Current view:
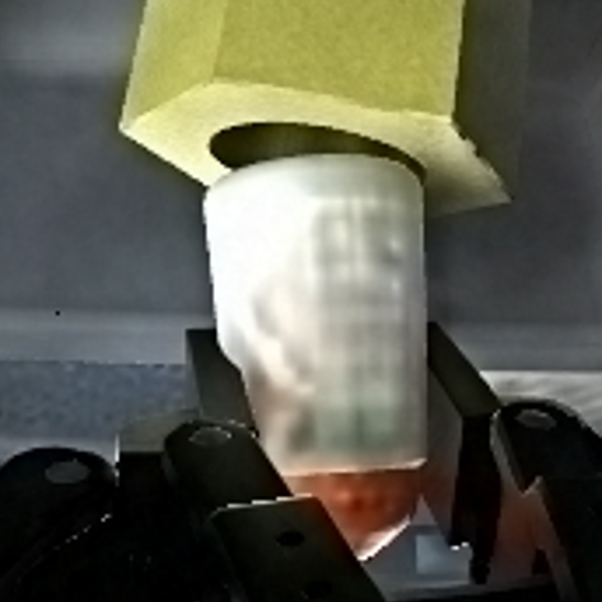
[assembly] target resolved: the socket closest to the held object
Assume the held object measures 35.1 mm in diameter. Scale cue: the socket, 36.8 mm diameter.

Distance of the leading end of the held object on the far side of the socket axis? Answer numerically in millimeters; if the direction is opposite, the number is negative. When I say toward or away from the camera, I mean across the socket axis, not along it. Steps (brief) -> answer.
Leading end at (311, 181), socket at (317, 164)
Gap along the axis ≈ 3.8 mm
Pushed straight in, it lands at (315, 159)
Its miss has a component of 4.6 px closer to the camera
Scale that way ≈ 1.93 px/mm
Offset = 4.6 / 1.93 = 2.4 mm
Answer: -2.4
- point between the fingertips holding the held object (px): (308, 381)
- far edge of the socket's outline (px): (312, 196)
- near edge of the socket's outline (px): (324, 126)
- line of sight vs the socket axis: 72°
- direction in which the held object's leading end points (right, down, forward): [-0.03, -0.98, 0.17]
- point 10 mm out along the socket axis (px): (308, 222)
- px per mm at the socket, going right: 6.1
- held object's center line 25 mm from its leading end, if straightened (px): (285, 333)
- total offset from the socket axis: 2.5 mm
